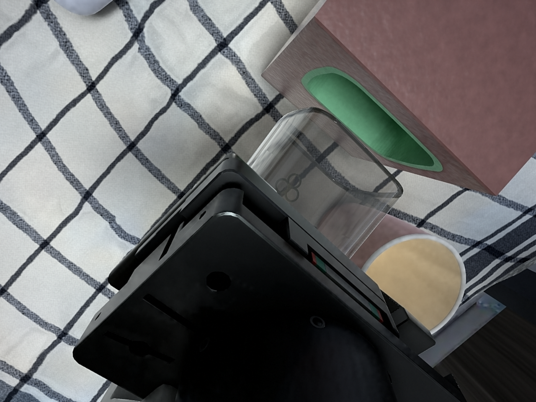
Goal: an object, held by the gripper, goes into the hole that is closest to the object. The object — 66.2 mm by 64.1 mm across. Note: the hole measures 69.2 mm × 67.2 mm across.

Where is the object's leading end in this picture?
(335, 155)

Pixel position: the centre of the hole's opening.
(364, 121)

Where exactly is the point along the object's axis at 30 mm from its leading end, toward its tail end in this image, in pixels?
(301, 199)

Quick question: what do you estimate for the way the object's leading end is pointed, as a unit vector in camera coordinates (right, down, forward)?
[0.61, -0.78, 0.12]

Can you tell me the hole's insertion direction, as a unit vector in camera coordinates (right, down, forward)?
[0.63, -0.77, -0.09]

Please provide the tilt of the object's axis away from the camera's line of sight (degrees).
70°

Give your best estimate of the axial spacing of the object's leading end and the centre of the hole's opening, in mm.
22.5 mm

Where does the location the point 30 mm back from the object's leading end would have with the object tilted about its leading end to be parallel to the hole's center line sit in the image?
(299, 199)

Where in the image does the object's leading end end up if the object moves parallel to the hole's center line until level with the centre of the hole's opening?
(363, 121)

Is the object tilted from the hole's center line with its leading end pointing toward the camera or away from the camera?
away

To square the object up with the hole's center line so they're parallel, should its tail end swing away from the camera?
yes

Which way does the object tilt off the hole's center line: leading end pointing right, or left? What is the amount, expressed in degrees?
left, 2°

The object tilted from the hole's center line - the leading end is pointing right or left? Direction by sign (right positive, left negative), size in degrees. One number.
-2

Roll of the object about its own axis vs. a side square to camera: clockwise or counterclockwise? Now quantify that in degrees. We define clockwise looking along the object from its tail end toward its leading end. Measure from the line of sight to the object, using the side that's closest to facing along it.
clockwise, 21°
